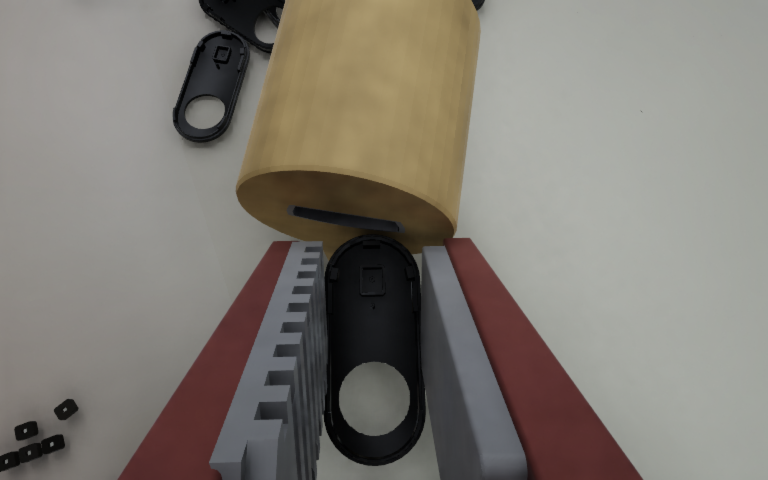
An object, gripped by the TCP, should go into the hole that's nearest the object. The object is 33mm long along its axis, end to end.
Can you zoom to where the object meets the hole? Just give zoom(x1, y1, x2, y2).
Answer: zoom(200, 100, 580, 480)
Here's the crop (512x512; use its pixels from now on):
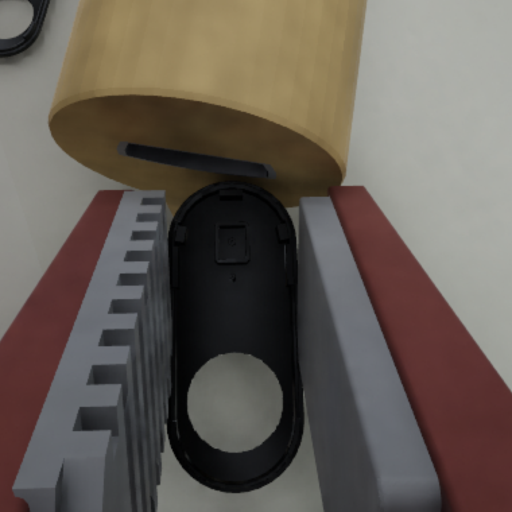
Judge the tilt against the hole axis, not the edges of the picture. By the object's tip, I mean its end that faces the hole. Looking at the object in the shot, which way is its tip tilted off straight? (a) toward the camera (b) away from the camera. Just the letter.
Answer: a
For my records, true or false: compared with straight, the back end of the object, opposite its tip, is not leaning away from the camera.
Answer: False
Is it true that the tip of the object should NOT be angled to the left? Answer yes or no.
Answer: yes
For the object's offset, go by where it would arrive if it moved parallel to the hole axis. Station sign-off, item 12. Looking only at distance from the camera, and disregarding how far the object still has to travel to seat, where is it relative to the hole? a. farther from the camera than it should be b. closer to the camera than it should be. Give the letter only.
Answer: a
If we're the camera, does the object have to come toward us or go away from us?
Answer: toward us
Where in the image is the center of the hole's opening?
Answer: (196, 161)
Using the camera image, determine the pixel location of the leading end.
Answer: (231, 180)
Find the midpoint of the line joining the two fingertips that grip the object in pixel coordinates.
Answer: (233, 276)
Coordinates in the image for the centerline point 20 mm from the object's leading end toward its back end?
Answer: (234, 363)
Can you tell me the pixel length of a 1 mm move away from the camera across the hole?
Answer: 3.1
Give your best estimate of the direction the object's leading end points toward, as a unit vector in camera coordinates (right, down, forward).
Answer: [-0.02, -0.97, 0.26]
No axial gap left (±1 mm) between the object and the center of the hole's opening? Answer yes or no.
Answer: Yes
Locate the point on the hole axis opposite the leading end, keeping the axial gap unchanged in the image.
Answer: (196, 163)
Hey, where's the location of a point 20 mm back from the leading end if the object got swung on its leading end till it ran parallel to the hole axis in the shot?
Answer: (199, 360)
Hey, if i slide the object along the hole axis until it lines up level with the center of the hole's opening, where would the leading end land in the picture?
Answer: (231, 178)
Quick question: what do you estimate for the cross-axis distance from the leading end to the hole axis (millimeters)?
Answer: 5.4
